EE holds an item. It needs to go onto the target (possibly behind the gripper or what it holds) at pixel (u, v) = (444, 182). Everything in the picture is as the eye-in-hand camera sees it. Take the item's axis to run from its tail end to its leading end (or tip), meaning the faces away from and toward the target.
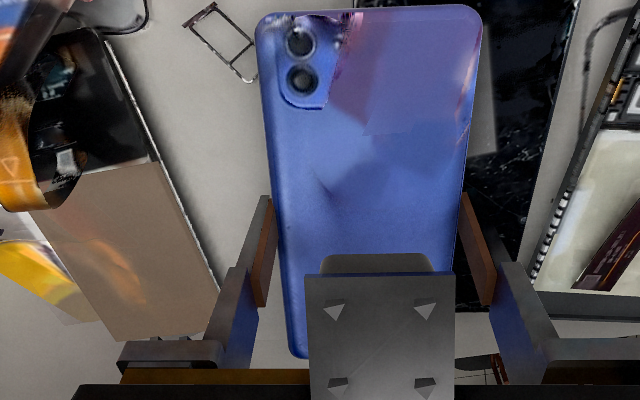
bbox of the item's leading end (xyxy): [254, 2, 481, 348]
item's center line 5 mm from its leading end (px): (365, 220)
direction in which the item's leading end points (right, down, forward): [0.04, -0.50, 0.87]
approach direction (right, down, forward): [0.03, -0.55, 0.83]
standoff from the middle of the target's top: 7 mm
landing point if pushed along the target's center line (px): (363, 203)
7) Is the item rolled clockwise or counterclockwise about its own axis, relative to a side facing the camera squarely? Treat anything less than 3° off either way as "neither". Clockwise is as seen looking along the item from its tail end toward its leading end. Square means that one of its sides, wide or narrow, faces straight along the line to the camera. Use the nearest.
clockwise
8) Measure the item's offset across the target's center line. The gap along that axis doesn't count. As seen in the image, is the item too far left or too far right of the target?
Too far left
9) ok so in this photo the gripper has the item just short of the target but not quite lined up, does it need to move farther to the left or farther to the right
farther to the right
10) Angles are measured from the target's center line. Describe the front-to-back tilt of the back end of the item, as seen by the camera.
Leaning toward the camera
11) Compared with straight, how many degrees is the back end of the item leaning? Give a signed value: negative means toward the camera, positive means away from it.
-4°
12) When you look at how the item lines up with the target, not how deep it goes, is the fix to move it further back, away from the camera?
No
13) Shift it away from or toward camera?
Toward
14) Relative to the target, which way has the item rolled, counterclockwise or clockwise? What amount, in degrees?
0°
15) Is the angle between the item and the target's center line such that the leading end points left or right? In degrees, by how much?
left, 1°
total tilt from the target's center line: 4°
